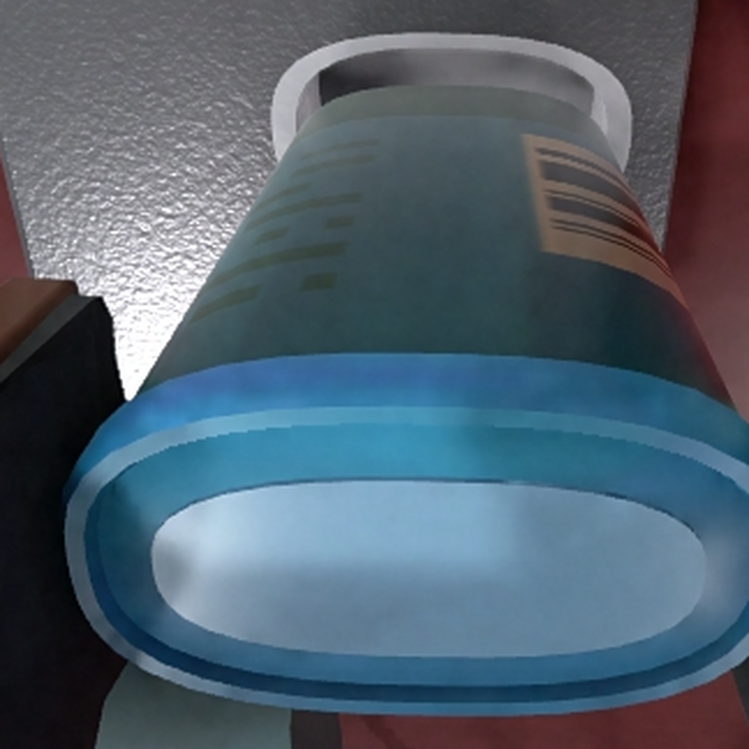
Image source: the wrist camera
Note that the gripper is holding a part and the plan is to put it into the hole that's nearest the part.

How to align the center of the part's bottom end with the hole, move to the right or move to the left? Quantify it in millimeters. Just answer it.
1 mm left
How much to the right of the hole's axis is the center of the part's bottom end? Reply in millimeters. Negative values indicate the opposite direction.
1
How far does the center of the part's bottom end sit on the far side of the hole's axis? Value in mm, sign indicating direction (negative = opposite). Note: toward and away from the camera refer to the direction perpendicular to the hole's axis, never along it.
2
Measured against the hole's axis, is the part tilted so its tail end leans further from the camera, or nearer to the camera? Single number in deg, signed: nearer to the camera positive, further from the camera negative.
5
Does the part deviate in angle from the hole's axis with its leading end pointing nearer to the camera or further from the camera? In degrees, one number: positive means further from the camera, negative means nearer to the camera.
5
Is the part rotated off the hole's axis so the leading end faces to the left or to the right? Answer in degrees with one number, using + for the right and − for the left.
-1
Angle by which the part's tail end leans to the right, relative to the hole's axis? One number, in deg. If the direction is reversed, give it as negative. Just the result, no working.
1
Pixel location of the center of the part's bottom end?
[451, 171]
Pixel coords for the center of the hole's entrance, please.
[451, 135]
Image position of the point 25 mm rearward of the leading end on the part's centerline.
[447, 242]
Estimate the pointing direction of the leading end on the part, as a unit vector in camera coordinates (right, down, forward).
[0.00, -0.46, 0.89]
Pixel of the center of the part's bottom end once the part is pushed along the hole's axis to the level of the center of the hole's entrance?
[454, 149]
